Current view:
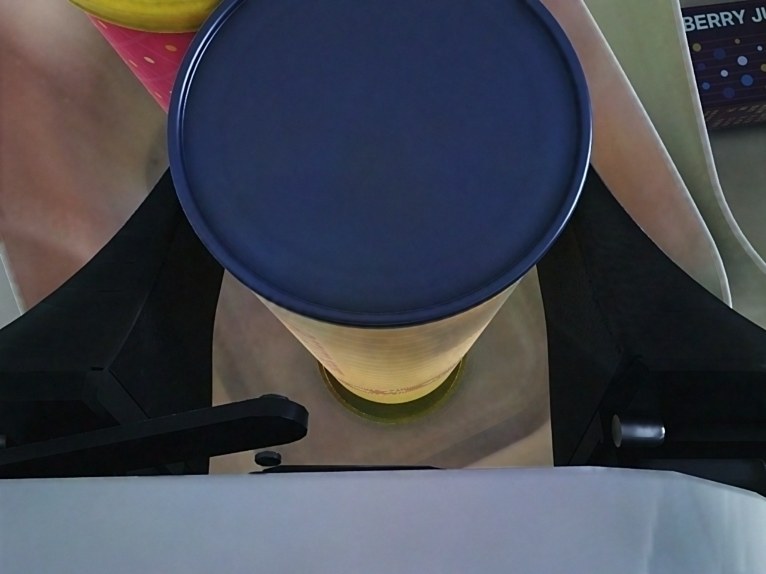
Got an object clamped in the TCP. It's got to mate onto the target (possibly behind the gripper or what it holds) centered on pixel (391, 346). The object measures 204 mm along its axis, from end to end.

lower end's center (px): (391, 329)
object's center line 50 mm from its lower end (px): (389, 308)
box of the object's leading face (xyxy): [318, 260, 463, 403]
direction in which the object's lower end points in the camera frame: [0.02, 0.23, 0.97]
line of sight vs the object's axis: 9°
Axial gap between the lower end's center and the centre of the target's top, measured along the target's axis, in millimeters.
Can't tell exactly when looking along the axis: roughly 0 to 14 mm. A look from the side would help.
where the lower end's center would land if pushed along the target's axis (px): (391, 331)
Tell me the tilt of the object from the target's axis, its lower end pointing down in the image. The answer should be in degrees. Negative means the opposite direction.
3
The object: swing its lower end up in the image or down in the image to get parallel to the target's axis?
up
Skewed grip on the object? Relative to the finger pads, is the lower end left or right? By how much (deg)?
left, 1°
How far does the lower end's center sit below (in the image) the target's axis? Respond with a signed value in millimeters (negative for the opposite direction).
-6.9
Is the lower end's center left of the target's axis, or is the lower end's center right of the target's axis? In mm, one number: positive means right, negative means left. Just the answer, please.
0.1
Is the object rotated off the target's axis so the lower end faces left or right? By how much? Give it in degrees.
left, 1°
